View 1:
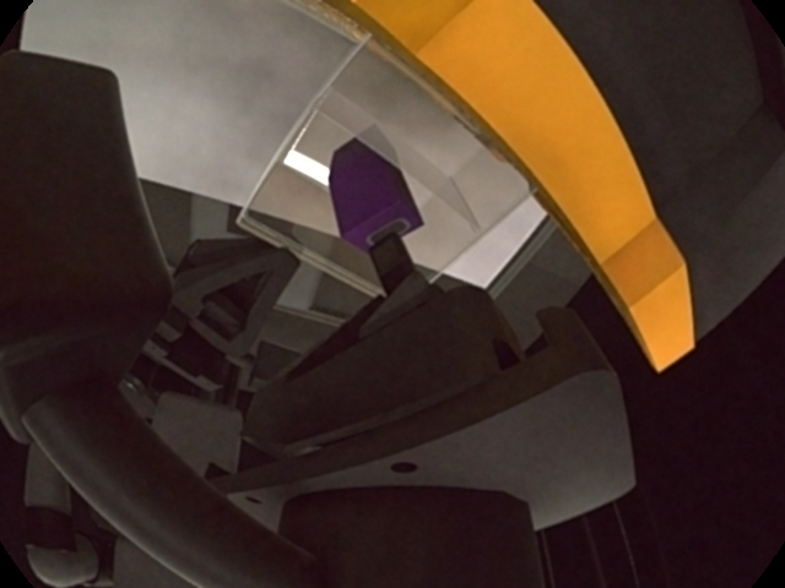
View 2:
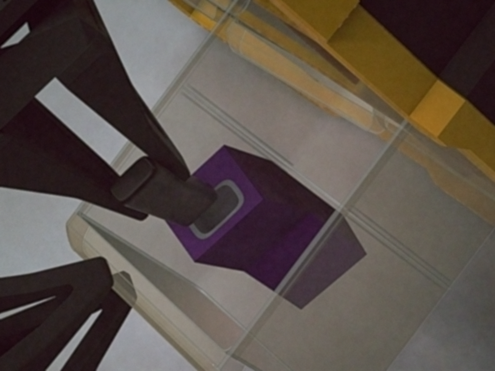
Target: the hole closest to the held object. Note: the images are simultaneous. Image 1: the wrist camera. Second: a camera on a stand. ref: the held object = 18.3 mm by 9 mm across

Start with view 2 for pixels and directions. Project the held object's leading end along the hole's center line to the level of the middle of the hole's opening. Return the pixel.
[204, 207]
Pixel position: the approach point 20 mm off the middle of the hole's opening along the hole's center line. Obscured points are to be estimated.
[190, 203]
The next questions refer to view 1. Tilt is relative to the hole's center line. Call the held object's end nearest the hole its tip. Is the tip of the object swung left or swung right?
It's swung left.
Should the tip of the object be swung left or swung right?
It should be swung right.
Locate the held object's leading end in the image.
[383, 241]
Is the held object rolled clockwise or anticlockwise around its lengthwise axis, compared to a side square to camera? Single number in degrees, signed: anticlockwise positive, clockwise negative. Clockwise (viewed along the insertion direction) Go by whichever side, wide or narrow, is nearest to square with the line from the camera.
20
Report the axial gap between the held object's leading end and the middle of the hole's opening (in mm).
6 mm
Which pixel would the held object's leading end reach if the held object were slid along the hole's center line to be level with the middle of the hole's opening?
[380, 233]
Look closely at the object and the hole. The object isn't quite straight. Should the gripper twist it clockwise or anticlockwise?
clockwise
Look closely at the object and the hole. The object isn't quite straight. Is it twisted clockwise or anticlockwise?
anticlockwise
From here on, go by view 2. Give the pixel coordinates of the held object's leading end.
[197, 205]
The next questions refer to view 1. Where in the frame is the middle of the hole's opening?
[388, 232]
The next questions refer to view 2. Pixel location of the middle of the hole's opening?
[215, 209]
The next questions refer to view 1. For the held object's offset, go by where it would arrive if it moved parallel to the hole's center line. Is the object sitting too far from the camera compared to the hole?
No
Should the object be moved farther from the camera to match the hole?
Yes
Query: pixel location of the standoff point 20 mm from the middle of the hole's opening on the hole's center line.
[399, 265]
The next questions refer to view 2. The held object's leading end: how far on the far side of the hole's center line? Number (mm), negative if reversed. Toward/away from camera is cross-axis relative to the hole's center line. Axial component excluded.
4
